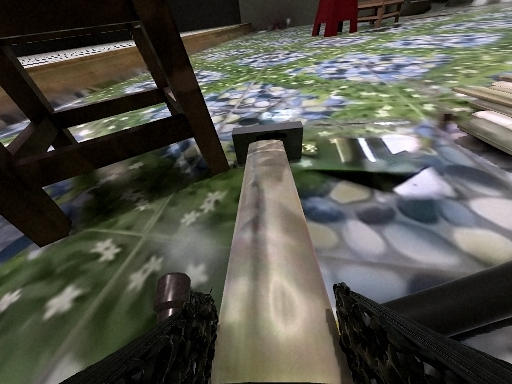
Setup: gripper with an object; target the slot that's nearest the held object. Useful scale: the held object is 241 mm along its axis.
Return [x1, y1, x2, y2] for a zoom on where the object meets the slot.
[160, 100, 320, 260]
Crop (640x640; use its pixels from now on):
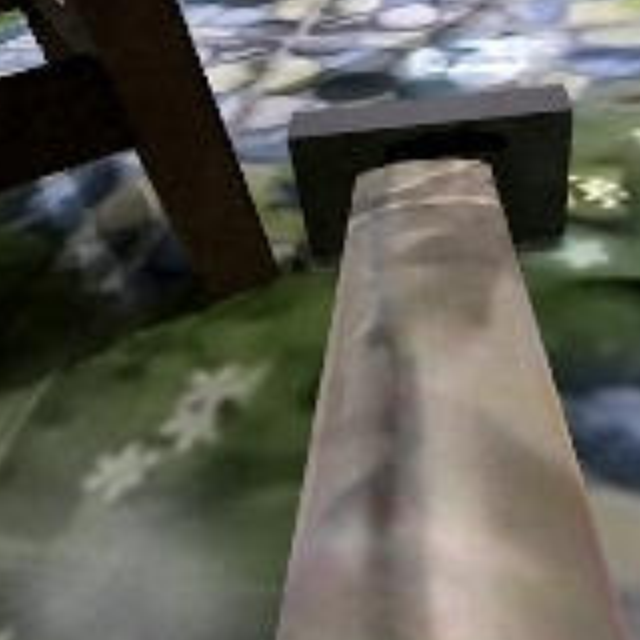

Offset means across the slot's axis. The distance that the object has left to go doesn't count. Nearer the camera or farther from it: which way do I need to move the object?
Farther from it.

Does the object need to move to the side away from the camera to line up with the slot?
Yes

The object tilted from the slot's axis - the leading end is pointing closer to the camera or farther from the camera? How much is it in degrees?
farther, 11°
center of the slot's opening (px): (444, 144)
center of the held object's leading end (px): (422, 173)
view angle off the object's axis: 17°
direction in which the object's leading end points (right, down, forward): [0.03, -0.53, 0.85]
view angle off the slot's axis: 26°

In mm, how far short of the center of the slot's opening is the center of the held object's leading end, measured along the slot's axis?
Can't tell exactly at this size: probably 17 to 48 mm. A closer look would help.
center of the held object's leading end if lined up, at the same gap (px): (449, 186)
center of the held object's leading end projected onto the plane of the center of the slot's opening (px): (419, 131)
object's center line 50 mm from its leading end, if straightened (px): (428, 254)
